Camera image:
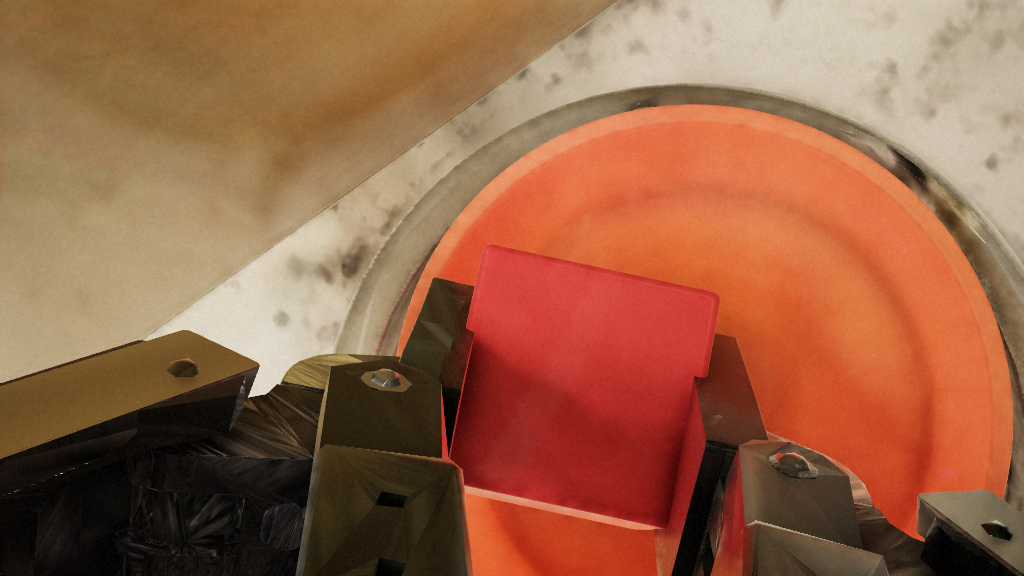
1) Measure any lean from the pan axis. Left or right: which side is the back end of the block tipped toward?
Right

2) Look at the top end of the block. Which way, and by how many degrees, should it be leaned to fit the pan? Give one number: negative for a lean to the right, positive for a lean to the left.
+13°

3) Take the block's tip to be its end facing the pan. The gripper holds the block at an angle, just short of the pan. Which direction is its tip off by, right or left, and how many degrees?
Left, 13 degrees

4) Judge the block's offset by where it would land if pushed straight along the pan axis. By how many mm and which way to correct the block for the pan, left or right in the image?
18.1 mm right

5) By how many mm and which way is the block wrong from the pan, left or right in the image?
18.1 mm left

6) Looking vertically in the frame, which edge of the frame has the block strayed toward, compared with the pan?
The bottom edge

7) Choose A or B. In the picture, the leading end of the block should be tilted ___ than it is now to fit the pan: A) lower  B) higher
B

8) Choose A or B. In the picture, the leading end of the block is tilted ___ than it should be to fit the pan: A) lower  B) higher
A
